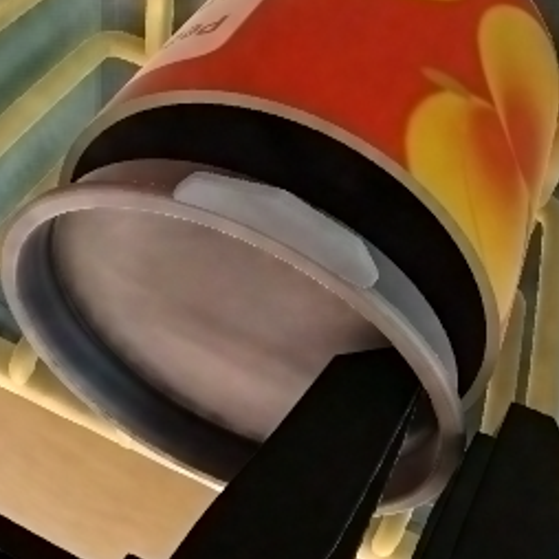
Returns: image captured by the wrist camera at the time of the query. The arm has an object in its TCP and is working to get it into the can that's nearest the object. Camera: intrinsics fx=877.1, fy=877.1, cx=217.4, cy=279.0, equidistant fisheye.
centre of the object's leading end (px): [242, 330]
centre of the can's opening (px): [263, 293]
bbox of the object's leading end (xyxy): [51, 158, 456, 457]
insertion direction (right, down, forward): [0.43, -0.68, 0.60]
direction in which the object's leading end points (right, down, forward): [0.43, -0.72, 0.55]
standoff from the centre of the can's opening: 4.2 mm
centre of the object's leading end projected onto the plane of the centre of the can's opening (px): [255, 308]
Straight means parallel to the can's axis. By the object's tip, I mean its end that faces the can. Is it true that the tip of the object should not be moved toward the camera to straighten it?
Yes
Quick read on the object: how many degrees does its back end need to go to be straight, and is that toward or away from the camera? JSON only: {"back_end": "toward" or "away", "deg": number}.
{"back_end": "toward", "deg": 3.5}
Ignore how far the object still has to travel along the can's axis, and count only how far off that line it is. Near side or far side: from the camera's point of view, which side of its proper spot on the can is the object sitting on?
Far side
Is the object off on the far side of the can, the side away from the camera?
Yes
